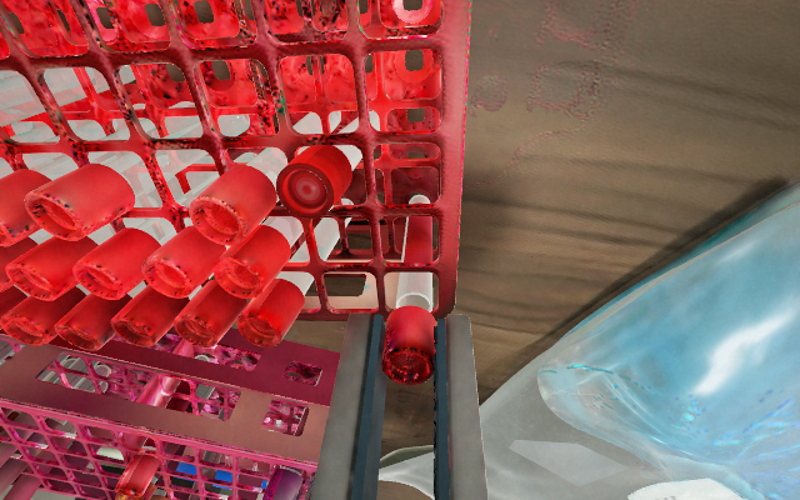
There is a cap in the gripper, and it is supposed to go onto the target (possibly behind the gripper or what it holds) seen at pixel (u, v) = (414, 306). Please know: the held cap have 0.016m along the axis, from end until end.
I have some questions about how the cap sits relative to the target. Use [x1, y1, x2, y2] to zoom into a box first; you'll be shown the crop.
[350, 280, 480, 410]
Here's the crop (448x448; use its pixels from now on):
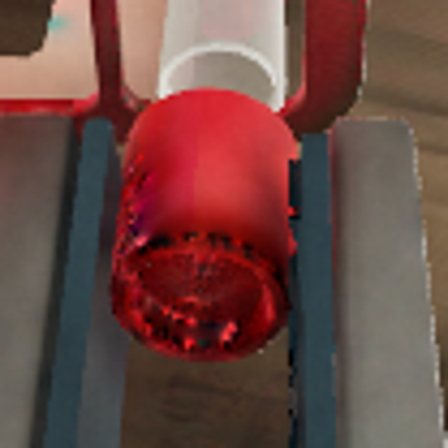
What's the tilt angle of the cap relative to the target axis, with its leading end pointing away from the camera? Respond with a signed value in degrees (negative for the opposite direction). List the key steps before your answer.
If it were straight, the cap would be seen about 45° from end-on
It's seen about 44° from end-on
Its back end leans 45 - 44 = 1° toward the camera, so its leading end points away from the camera
Final answer: 1
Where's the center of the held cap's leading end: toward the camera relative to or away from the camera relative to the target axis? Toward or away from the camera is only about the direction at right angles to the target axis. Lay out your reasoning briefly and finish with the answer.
Leading end at (211, 150), target at (221, 92)
Gap along the axis ≈ 4.9 mm
Pushed straight on, it lands at (214, 110)
Its miss has a component of 18.6 px away from the camera
Scale that way ≈ 8.42 px/mm
Offset = 18.6 / 8.42 = 2.2 mm
Final answer: away
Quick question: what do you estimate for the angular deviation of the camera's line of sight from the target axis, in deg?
43
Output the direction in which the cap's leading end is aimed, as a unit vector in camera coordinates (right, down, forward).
[0.08, -0.53, 0.85]
